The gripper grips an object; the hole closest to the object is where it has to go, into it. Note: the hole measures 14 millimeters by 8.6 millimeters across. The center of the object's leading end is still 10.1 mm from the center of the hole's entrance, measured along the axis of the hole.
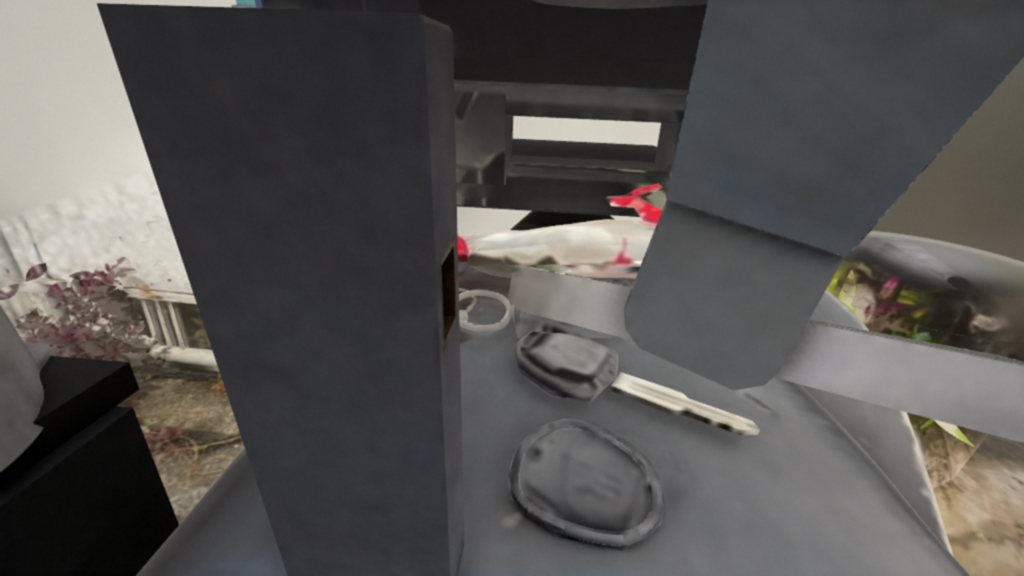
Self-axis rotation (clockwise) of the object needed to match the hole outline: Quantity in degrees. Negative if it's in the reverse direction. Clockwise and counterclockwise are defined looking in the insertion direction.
-21
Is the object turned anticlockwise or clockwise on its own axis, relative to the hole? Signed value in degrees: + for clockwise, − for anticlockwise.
21
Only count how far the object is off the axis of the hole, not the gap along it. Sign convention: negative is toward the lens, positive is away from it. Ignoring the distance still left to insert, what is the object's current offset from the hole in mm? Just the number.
6.9
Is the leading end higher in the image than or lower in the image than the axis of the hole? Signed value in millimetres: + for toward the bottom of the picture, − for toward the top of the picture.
-2.2
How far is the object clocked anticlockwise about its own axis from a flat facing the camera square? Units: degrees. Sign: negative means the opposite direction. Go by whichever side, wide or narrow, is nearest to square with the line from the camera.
8
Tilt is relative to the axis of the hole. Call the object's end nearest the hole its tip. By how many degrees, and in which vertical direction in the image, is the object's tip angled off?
8° up
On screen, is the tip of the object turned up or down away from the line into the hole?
up
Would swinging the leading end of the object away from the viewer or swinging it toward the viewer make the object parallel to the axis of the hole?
toward
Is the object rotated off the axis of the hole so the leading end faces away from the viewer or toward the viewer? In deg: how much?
away, 22°
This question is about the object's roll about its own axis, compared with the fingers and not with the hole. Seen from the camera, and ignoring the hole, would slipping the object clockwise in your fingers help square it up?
No
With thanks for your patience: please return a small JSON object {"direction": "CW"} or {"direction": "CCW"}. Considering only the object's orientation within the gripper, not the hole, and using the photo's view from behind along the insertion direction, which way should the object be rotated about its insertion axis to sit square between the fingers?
{"direction": "CCW"}
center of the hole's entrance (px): (449,293)
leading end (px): (512,285)
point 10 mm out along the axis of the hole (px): (507,298)
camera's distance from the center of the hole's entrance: 7.4 cm
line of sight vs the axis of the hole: 78°
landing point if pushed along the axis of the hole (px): (458,281)
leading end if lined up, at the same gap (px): (508,298)
